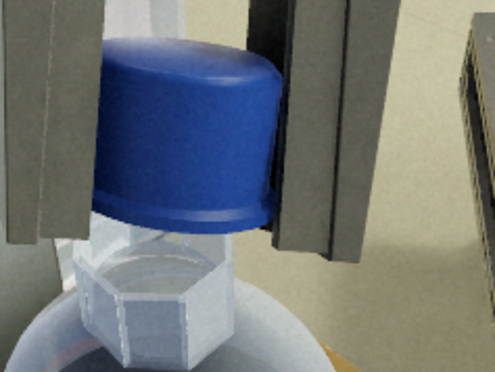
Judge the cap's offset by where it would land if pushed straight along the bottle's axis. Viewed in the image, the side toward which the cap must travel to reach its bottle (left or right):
Left

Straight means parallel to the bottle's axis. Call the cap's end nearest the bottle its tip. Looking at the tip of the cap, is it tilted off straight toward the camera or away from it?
Toward

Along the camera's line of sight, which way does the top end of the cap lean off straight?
Away from the camera

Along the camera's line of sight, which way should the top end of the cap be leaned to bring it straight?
Toward the camera

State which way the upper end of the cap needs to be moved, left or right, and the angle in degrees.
Left, 10.0 degrees

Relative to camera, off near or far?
Far
